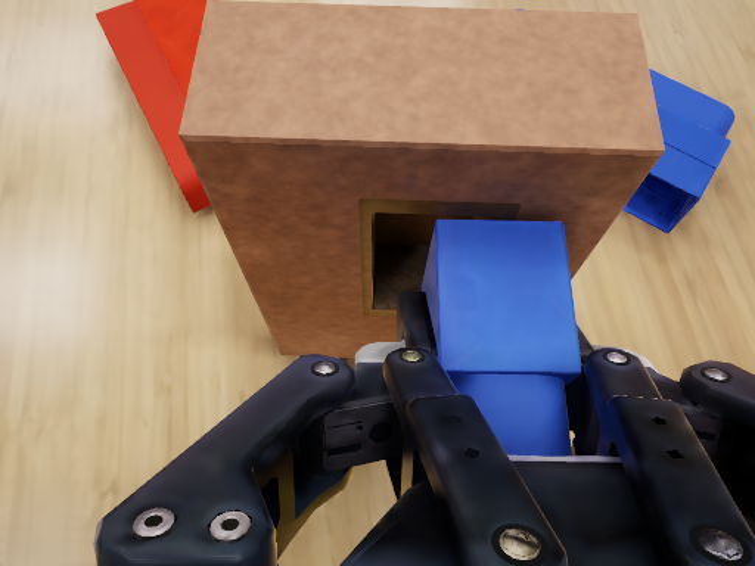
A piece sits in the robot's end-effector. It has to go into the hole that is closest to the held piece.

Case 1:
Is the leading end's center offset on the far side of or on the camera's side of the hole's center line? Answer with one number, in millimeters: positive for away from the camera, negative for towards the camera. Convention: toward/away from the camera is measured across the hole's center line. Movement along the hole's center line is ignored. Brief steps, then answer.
Leading end at (478, 273), hole at (426, 270)
Gap along the axis ≈ 1.5 mm
Pushed straight in, it lands at (477, 268)
Its miss has a component of 0.9 px towards the camera
Scale that way ≈ 1.48 px/mm
Offset = 0.9 / 1.48 = 0.6 mm
Answer: -0.6

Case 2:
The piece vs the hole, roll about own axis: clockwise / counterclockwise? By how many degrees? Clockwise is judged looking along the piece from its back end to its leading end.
1° clockwise

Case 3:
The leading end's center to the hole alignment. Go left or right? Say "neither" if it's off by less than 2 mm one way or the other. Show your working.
Leading end at (478, 273), hole at (426, 270)
Gap along the axis ≈ 1.5 mm
Pushed straight in, it lands at (477, 268)
Its miss has a component of 51.1 px right
Scale that way ≈ 3.44 px/mm
Offset = 51.1 / 3.44 = 14.9 mm
Answer: Left

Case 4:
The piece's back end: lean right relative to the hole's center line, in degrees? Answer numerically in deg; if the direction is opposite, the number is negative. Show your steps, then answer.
Leading end at (478, 273)
30 mm back along its center line: (484, 374)
If it were straight, that would be at (481, 374)
The difference has a component of 2.2 px right
At about 3.76 px/mm, that's 2.2 / 3.76 = 0.6 mm
Its back end leans asin(0.6 / 30) = 1° that way, so its leading end points left
Answer: +1

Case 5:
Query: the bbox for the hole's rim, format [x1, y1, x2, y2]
[371, 212, 503, 312]

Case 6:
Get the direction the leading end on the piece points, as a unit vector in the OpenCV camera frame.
[0.01, -0.92, 0.40]

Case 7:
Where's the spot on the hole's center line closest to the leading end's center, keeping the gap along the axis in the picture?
(426, 275)

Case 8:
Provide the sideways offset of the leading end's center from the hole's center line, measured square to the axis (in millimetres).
14.9
